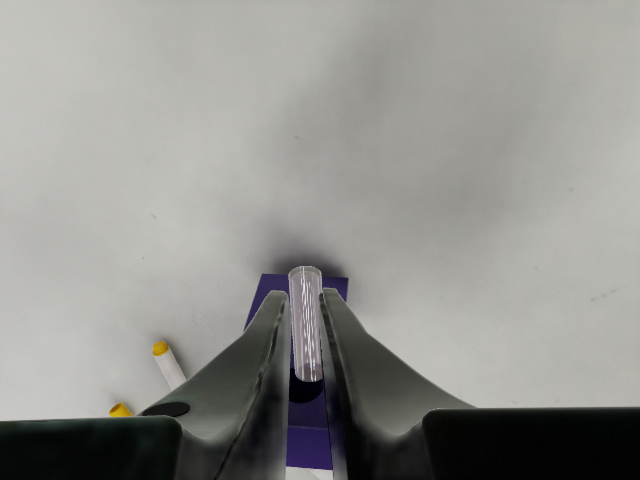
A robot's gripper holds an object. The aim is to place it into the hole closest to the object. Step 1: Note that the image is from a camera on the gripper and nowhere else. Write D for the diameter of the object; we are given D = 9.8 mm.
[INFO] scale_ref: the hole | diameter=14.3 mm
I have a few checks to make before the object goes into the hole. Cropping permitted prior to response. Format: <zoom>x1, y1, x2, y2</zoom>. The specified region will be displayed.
<zoom>190, 250, 390, 450</zoom>
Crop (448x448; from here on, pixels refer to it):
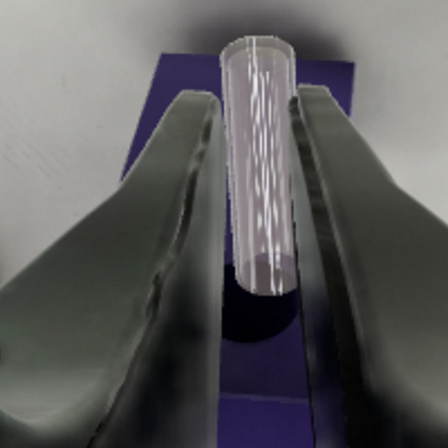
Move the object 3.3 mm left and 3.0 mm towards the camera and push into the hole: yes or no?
No. Swing the object's rear end 8° towards the camera, pivoting on its leading end. Then make that move, and push it straight in.
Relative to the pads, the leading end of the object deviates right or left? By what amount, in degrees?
Right, 1°
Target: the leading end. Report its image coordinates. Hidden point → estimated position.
(270, 271)
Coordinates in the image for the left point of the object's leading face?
(235, 274)
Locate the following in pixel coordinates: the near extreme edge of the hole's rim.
(250, 342)
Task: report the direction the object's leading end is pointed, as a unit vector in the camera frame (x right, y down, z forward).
[0.04, 0.90, 0.43]
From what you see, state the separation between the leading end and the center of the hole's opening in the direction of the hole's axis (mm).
1.9 mm
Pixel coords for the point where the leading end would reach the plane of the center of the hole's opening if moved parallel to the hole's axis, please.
(271, 281)
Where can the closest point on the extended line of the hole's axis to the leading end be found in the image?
(247, 290)
